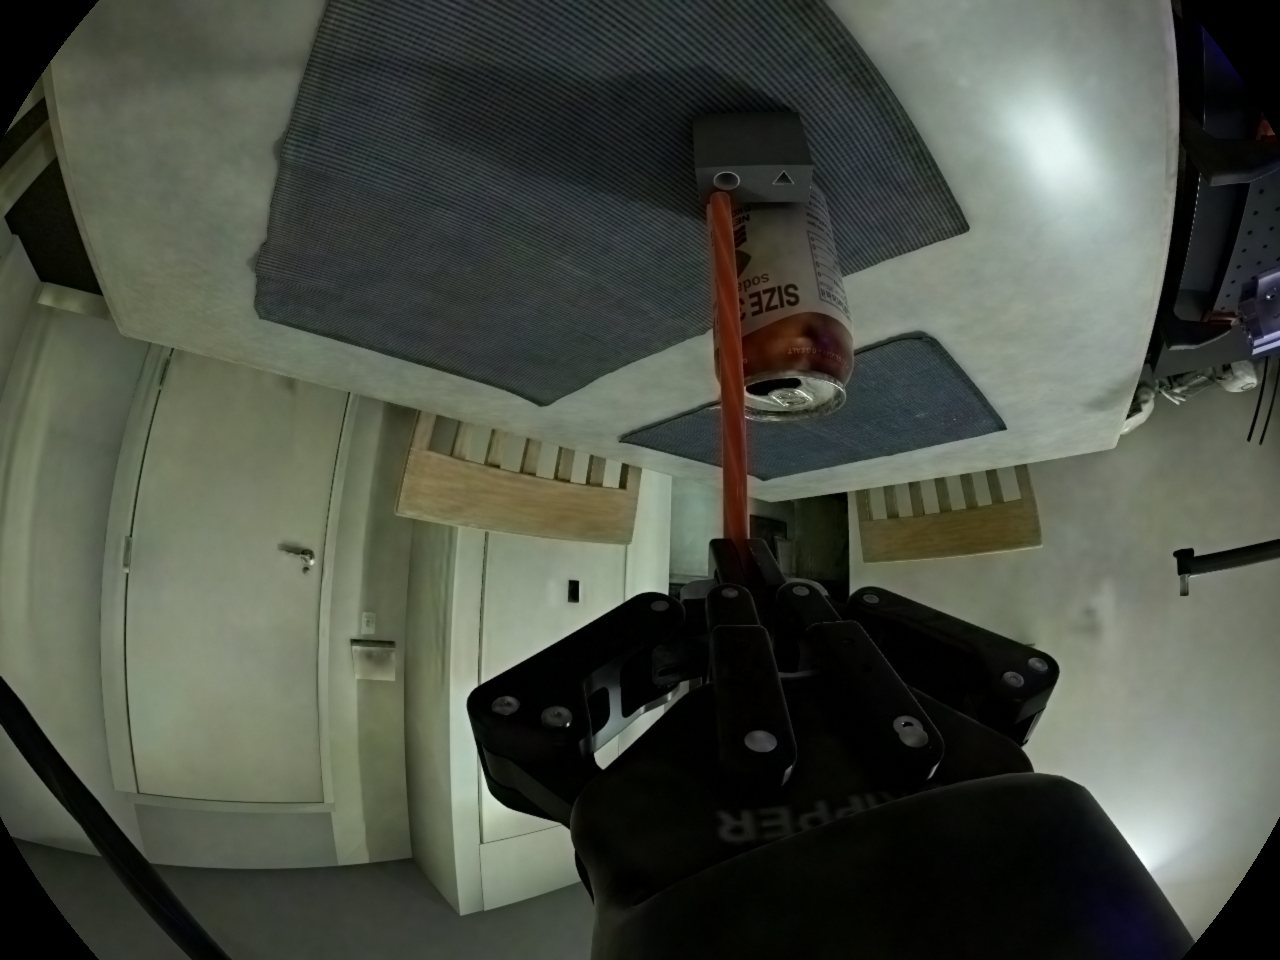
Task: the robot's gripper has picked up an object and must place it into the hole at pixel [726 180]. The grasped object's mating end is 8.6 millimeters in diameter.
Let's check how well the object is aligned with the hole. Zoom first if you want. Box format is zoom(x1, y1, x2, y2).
zoom(650, 160, 750, 260)
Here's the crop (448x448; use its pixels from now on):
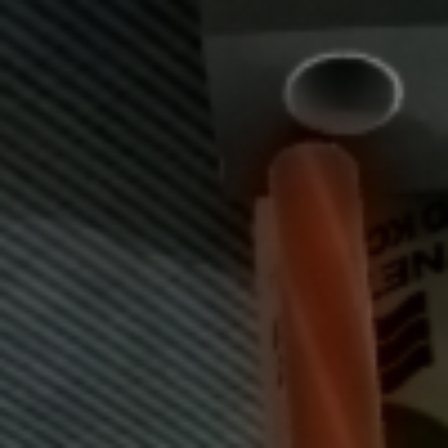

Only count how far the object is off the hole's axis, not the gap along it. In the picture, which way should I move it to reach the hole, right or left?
right

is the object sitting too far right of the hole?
no

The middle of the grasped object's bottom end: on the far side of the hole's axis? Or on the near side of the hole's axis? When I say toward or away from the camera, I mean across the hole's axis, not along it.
Far side

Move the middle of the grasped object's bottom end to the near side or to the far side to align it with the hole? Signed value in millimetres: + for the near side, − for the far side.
8.3

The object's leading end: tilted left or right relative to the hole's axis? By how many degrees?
0°

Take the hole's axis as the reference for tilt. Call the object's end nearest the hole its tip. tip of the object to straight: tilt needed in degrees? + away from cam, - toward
+5°

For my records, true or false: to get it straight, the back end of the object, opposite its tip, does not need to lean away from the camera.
True
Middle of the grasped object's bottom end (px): (312, 168)
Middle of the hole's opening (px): (343, 94)
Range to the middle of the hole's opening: 22.6 cm
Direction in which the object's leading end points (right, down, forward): [0.01, -0.99, 0.15]
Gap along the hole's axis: 2.0 mm
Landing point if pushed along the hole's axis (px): (311, 154)
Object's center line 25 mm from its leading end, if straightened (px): (326, 353)
